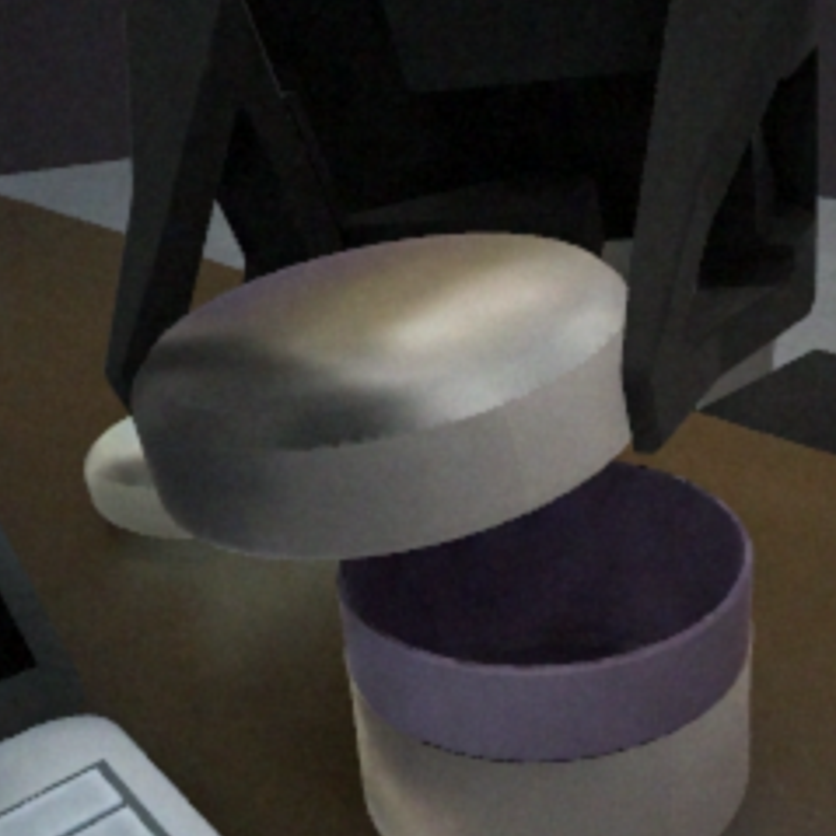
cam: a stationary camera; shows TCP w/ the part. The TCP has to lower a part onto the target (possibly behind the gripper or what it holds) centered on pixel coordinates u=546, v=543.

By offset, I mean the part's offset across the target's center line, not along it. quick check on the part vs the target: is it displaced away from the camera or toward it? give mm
away from the camera, 5.8 mm
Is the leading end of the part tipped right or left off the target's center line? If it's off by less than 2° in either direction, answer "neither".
right
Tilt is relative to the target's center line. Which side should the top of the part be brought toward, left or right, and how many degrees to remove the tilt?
Right, 6.6°
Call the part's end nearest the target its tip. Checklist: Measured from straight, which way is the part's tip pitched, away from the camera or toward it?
The tip is pitched 4.1° away from the camera.
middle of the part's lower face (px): [412, 423]
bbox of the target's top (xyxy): [337, 456, 752, 670]
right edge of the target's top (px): [746, 524]
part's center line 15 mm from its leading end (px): [387, 328]
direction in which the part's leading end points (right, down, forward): [0.12, 0.83, 0.54]
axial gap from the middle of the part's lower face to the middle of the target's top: 19.2 mm
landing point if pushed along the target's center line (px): [426, 536]
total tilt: 7.7°
